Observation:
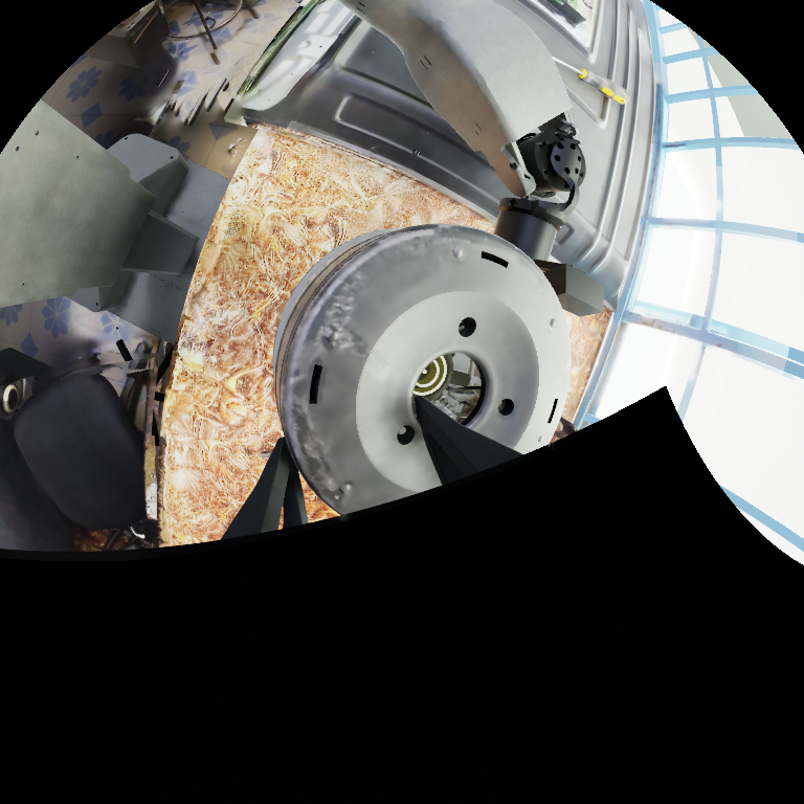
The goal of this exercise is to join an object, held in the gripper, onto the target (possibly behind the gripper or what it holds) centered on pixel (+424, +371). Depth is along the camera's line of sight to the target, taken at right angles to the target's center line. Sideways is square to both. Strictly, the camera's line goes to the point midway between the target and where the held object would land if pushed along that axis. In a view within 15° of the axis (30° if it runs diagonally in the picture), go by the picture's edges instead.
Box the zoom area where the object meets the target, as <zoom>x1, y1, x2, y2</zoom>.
<zoom>180, 70, 630, 520</zoom>
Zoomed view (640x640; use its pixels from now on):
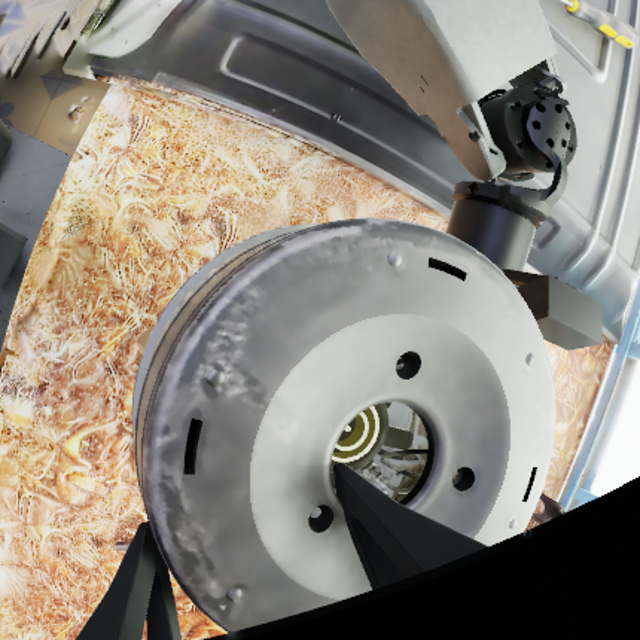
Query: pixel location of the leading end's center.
(356, 443)
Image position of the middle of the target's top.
(348, 428)
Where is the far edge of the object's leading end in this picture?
(477, 521)
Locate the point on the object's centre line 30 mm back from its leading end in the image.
(400, 470)
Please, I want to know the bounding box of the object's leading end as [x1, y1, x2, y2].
[136, 224, 511, 622]
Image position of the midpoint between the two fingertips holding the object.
(243, 506)
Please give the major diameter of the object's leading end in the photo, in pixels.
409 px
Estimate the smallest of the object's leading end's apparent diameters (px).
362 px
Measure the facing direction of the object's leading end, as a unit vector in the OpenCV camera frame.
[-0.37, -0.32, 0.88]
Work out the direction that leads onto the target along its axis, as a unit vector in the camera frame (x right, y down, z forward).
[-0.36, -0.34, 0.87]
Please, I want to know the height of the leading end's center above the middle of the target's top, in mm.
3.8 mm
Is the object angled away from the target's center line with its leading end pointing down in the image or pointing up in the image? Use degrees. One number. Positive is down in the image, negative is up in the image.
1
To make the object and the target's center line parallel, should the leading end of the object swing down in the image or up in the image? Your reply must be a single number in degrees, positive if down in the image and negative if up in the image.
-1
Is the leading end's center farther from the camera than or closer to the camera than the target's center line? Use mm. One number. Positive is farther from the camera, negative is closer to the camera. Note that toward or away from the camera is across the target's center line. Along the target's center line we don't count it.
4.3
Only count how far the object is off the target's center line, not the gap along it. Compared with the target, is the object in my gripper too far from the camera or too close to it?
It's too far from the camera.
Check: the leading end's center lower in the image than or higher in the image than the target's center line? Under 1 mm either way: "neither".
lower
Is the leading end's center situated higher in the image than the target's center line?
no
